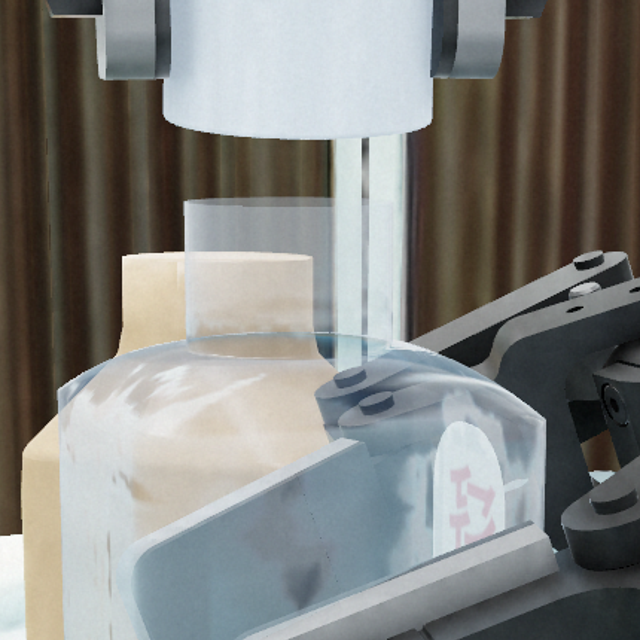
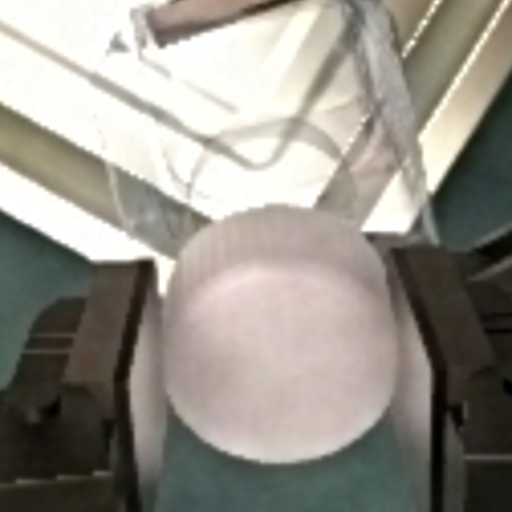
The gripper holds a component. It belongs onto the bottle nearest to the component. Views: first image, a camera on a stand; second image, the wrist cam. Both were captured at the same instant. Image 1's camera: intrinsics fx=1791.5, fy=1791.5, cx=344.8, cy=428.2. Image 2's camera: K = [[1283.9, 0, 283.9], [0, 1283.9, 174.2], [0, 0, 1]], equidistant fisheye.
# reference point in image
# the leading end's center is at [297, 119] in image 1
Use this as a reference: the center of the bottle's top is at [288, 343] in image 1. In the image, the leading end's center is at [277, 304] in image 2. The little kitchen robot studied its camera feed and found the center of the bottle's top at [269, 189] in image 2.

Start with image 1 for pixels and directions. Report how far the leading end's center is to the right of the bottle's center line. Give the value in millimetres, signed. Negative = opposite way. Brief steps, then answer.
Leading end at [297, 119], bottle at [288, 343]
Gap along the axis ≈ 25.7 mm
Pushed straight on, it lands at [298, 352]
Its miss has a component of 10.3 px to the right
Scale that way ≈ 8.76 px/mm
Offset = 10.3 / 8.76 = 1.2 mm
Answer: 1.2
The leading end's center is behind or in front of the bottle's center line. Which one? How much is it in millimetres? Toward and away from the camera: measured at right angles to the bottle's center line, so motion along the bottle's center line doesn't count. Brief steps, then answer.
Image 1: leading end at [297, 119], bottle at [288, 343]
Image 2: leading end at [277, 304], bottle at [269, 189]
Let g be the gap along the axis, d the offset away from image 1's camera, and s the offset to the right in image 1
s ≈ 1.2 mm
In image 1 it looks 24.6 mm out along the axis: 0.99 g + 0.12 d = 24.6
In image 2 it looks 14.8 mm out along the axis: 0.27 g - 0.94 d + 0.19 s = 14.8
Solving: g = 25.8 mm, d = -8.1 mm
Answer: in front, 8.1 mm
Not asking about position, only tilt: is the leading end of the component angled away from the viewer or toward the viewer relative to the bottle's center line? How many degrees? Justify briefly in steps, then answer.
If it were straight, the component would be seen about 90° from end-on
It's seen about 82° from end-on
Its rear end leans 90 - 82 = 8° toward the viewer, so its leading end points away from the viewer
Answer: away, 8°
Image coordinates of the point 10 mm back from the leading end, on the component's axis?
[299, 25]
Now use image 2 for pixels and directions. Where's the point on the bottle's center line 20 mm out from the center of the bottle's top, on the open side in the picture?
[274, 230]
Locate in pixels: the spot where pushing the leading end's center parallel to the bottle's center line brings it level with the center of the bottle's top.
[272, 243]
